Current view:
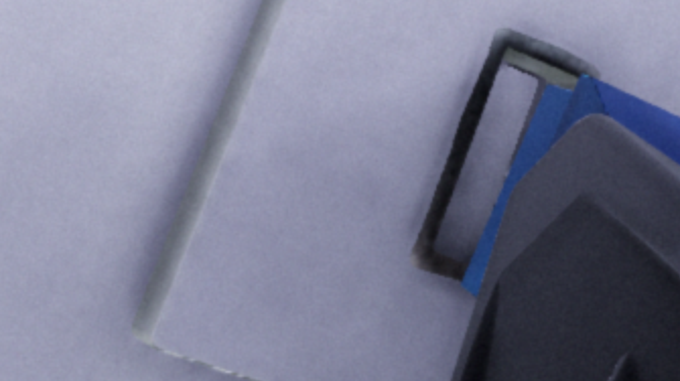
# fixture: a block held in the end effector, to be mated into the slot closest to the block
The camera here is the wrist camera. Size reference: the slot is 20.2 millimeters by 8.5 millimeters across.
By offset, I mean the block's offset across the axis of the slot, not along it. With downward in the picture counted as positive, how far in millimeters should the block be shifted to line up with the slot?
-2.8 mm
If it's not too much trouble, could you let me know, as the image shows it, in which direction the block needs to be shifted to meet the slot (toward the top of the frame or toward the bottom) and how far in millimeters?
Toward the top of the frame, 2.8 mm
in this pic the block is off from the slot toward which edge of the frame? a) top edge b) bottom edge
b
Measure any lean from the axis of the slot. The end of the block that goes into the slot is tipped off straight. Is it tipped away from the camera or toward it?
away
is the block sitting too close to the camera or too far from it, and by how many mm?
too close to the camera, 3.4 mm
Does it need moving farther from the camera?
Yes.
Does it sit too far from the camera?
No.
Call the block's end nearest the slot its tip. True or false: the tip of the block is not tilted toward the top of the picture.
False
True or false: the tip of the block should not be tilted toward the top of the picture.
True
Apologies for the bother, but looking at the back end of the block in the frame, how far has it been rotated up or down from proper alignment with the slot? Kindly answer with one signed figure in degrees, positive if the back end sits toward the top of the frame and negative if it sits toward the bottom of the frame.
-7°
